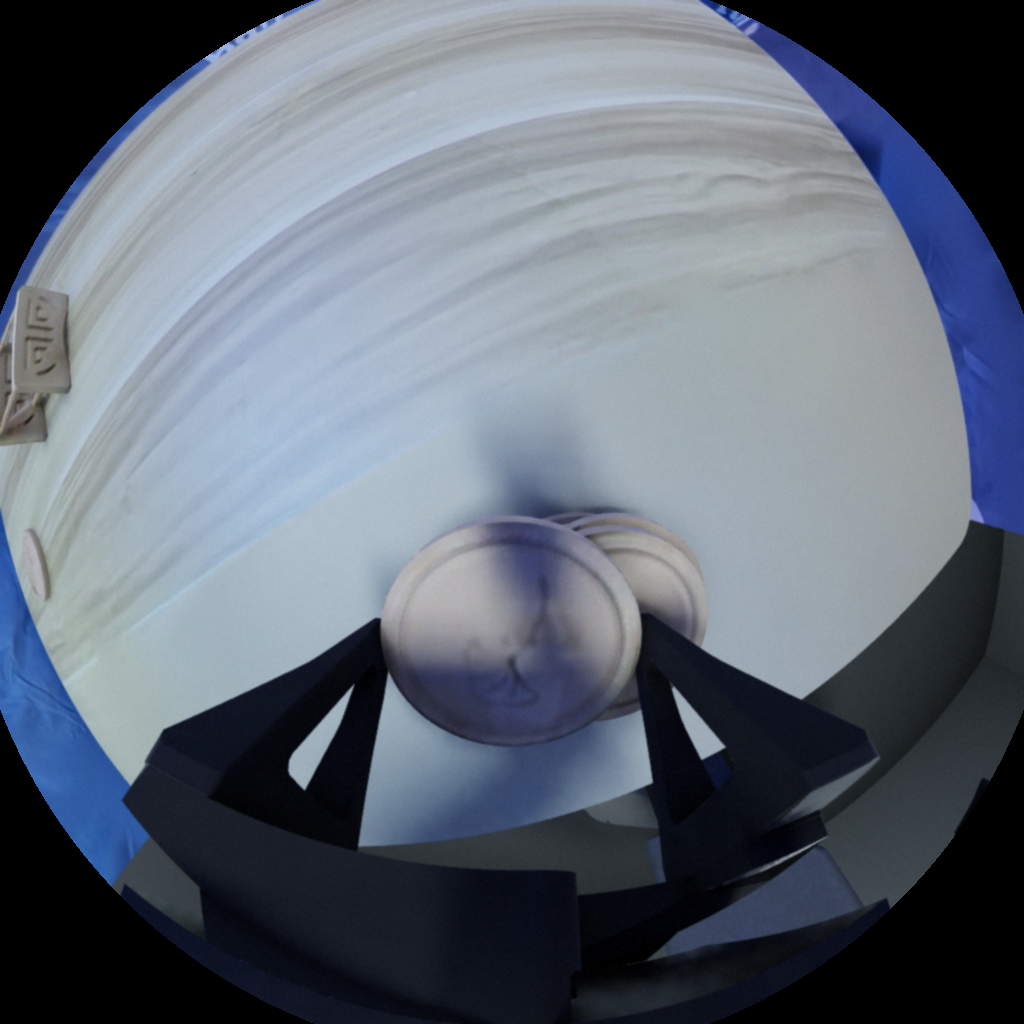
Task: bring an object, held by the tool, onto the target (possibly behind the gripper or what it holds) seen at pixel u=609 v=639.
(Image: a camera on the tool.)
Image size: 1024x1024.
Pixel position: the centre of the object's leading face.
(510, 639)
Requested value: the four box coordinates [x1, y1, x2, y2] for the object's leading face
[388, 515, 634, 731]
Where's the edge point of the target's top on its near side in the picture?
(586, 533)
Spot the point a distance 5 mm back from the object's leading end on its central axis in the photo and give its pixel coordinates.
(510, 647)
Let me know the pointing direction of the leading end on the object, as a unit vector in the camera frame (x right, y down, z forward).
[0.01, -0.17, 0.99]
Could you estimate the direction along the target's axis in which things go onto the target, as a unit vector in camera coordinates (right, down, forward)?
[0.00, -0.17, 0.99]
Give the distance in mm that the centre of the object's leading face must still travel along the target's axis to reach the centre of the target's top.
11 mm
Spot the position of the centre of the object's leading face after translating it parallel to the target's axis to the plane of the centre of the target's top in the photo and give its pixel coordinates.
(510, 624)
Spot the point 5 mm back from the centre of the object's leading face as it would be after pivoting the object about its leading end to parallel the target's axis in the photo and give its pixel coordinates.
(510, 647)
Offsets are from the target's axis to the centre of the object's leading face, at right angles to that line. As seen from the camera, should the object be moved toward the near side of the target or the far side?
far
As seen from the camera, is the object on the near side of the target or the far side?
near
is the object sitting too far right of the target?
no
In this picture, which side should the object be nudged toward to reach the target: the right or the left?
It should be nudged toward the right.
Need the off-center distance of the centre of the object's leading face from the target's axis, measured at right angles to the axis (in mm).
35 mm
